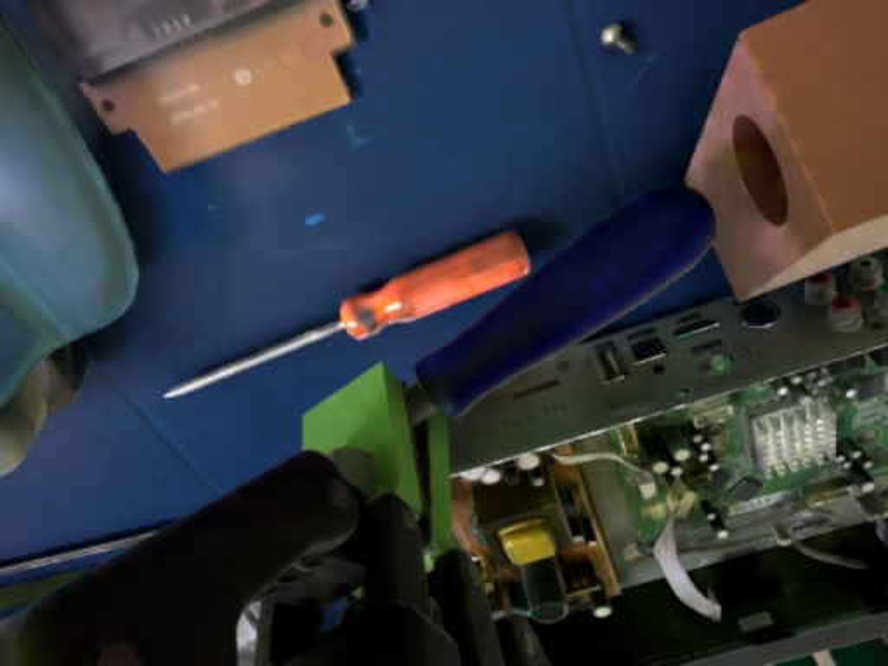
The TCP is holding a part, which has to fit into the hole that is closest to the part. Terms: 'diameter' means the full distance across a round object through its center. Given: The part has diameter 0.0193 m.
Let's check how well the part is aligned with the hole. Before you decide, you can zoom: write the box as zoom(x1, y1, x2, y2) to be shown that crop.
zoom(320, 40, 870, 590)
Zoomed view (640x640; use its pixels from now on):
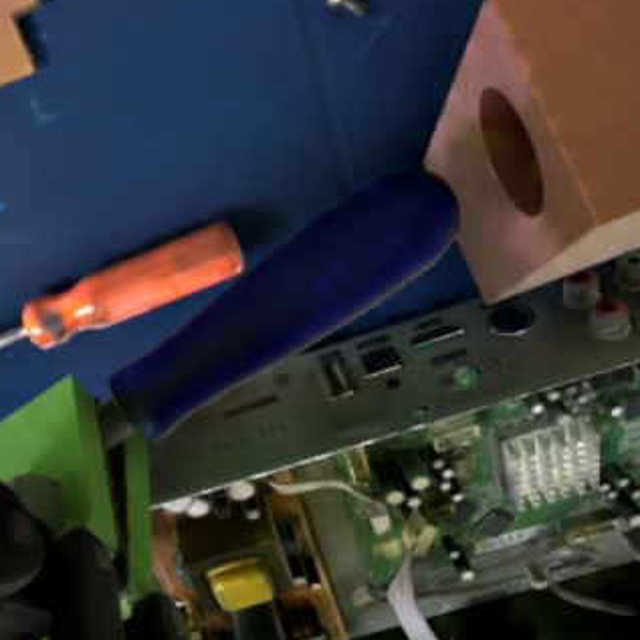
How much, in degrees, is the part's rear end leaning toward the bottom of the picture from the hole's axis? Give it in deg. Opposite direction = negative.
13
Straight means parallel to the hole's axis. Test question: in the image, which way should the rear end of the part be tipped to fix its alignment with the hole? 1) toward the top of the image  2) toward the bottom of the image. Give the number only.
1
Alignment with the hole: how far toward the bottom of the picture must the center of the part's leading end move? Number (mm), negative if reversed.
-1.9
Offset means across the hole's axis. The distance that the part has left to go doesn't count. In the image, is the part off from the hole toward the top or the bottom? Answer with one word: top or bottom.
bottom
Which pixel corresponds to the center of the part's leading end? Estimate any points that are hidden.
(446, 190)
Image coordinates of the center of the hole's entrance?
(509, 153)
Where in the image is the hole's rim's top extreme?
(484, 88)
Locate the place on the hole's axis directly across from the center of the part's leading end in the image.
(442, 180)
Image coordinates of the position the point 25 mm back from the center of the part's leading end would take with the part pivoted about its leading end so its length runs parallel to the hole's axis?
(311, 244)
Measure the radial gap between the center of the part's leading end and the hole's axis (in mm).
1.9
